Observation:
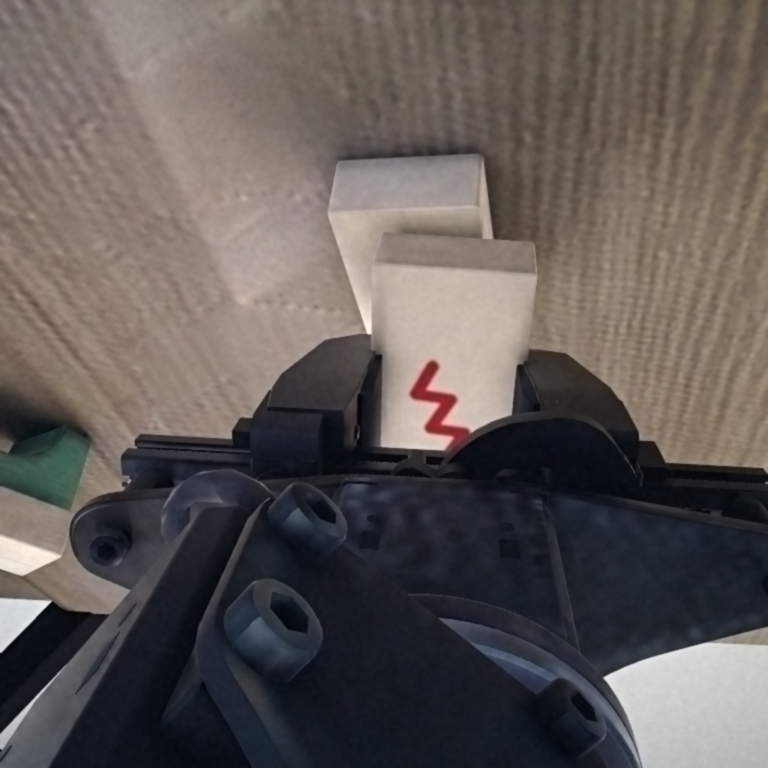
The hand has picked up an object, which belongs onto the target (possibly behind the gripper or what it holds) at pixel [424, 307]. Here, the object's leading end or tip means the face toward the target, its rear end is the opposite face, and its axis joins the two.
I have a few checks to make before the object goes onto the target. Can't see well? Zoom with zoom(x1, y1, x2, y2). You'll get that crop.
zoom(240, 110, 680, 550)
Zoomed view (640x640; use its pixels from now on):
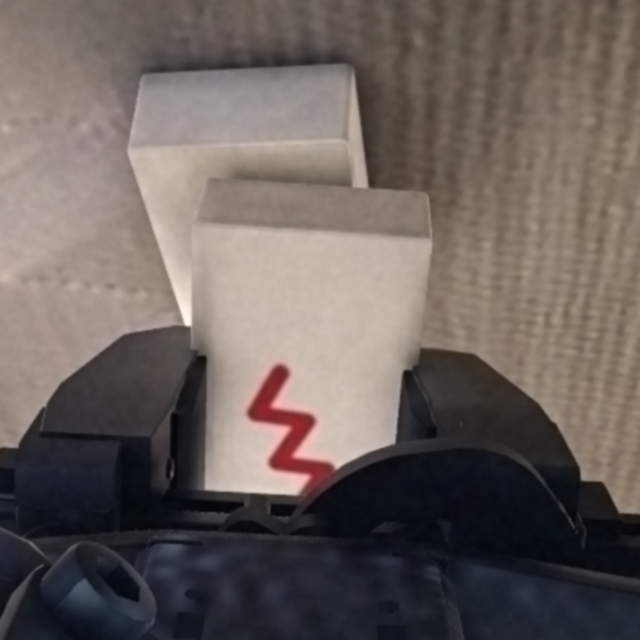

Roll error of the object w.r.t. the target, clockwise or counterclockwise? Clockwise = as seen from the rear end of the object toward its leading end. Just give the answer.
clockwise

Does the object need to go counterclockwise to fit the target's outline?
Yes

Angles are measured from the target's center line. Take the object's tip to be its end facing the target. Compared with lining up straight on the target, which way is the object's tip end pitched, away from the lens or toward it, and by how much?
Away from the lens, 26°

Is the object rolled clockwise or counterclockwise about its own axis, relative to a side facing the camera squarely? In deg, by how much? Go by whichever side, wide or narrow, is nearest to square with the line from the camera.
counterclockwise, 2°
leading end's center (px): [303, 379]
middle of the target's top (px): [268, 287]
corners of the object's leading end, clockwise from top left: [205, 175], [429, 189], [388, 554], [199, 538]
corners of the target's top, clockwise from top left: [122, 150], [351, 138], [385, 397], [206, 399]
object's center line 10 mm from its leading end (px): [300, 416]
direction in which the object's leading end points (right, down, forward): [0.11, -0.52, 0.85]
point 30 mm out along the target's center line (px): [250, 461]
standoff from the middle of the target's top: 15.6 mm
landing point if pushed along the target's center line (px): [310, 292]
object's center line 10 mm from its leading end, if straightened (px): [298, 439]
